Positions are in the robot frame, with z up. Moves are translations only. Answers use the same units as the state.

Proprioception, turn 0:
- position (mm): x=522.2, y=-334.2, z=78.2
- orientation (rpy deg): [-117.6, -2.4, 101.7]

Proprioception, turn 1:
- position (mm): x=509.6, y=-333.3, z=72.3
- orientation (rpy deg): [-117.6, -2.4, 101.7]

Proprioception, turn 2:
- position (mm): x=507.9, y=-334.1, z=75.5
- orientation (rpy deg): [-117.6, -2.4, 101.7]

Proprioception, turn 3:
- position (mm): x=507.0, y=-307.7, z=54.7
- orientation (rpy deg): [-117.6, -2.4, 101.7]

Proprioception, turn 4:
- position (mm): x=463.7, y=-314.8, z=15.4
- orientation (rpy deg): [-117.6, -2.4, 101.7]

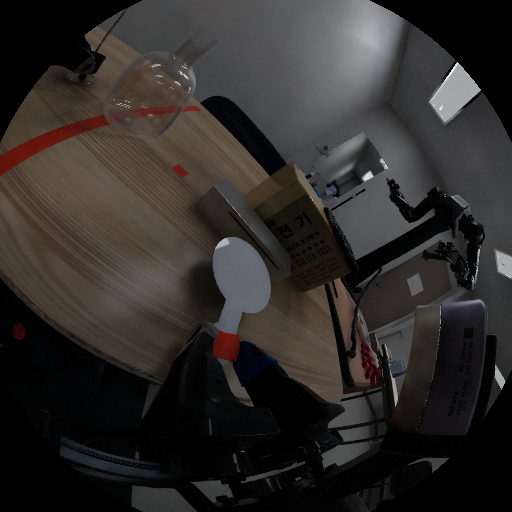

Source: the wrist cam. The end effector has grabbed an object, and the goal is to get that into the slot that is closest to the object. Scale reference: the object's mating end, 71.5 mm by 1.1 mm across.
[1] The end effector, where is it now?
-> x=463.7, y=-314.8, z=15.4
